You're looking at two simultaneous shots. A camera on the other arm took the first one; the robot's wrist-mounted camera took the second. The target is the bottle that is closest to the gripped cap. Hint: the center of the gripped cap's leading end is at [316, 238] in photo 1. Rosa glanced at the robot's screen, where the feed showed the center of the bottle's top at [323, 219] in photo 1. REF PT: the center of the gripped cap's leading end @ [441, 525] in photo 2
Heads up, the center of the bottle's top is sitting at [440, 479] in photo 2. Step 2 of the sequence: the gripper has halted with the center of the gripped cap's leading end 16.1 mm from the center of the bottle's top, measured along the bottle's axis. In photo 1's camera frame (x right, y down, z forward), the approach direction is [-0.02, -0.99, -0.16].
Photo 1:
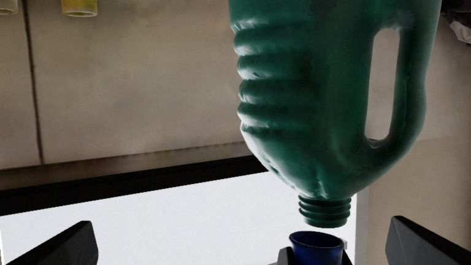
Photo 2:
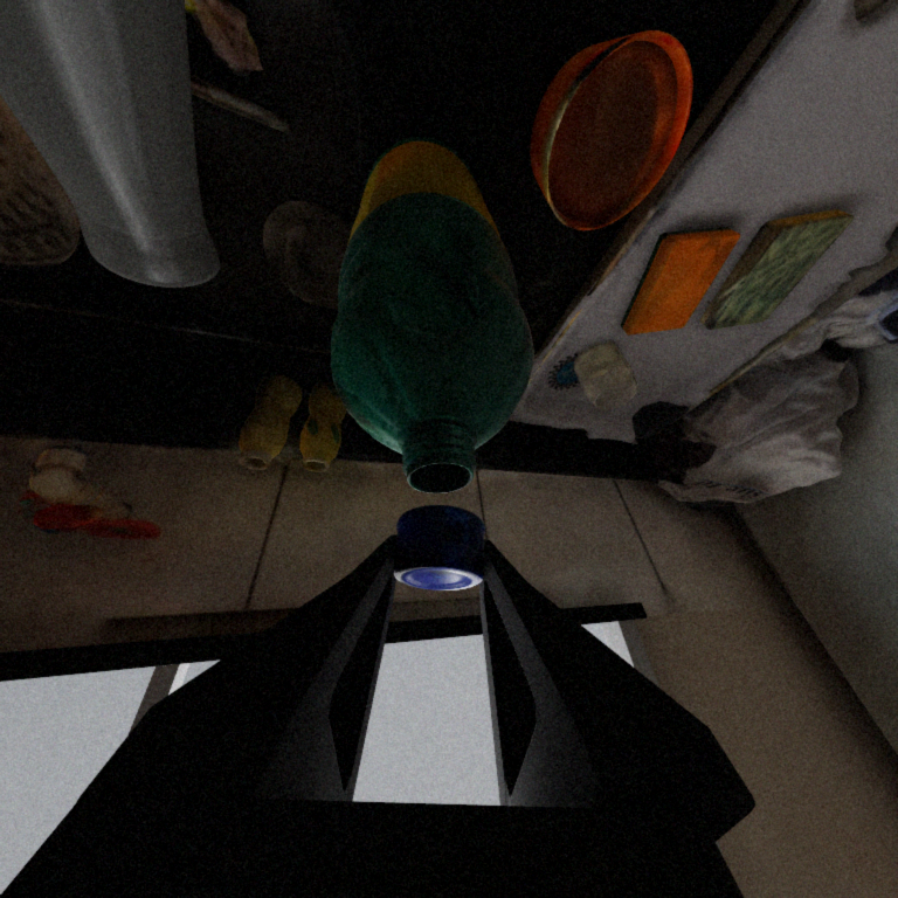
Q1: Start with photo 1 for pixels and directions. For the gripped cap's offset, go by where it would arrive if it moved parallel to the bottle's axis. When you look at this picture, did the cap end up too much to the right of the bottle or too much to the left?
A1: left
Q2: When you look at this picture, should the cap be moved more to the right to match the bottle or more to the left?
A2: right
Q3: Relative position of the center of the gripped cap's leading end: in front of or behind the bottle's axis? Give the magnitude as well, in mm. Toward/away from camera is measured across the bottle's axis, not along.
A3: 7.4 mm behind
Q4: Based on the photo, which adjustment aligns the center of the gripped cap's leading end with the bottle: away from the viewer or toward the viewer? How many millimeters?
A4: 7.4 mm toward
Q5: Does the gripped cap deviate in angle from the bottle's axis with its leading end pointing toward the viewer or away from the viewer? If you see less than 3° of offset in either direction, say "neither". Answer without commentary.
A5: Away
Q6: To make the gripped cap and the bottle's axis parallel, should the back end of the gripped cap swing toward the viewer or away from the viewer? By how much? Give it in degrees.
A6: 8° away
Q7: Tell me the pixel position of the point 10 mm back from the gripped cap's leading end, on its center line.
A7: [314, 254]
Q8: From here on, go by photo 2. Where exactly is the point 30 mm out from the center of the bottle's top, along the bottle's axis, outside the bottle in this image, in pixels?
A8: [445, 556]
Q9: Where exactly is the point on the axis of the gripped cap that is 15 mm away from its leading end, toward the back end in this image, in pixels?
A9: [439, 564]
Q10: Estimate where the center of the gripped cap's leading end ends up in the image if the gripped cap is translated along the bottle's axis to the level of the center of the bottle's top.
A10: [439, 488]
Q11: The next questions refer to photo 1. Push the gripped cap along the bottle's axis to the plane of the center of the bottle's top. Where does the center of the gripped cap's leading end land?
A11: [316, 214]
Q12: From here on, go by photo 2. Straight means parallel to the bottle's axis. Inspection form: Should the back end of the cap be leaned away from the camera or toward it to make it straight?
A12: The back end should be leaned 5° away from the camera.
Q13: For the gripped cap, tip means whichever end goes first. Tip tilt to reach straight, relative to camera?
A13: 5° toward the camera.
